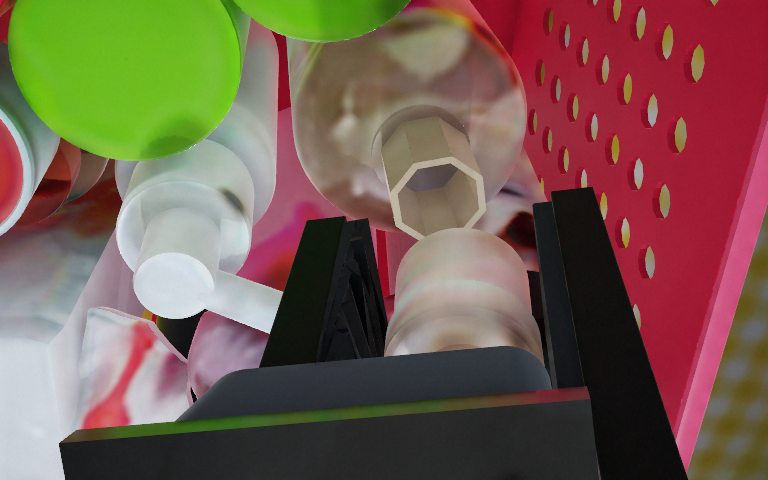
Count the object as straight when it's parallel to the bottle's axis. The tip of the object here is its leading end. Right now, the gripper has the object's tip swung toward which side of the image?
Right
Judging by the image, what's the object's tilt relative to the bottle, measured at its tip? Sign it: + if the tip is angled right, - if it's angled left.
10°
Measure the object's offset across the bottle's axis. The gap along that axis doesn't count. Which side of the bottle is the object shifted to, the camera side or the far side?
The far side, 3.7 mm.
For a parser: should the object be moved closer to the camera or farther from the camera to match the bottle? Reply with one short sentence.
It should be moved closer to the camera.
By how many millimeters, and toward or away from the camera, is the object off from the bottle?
3.7 mm away from the camera.
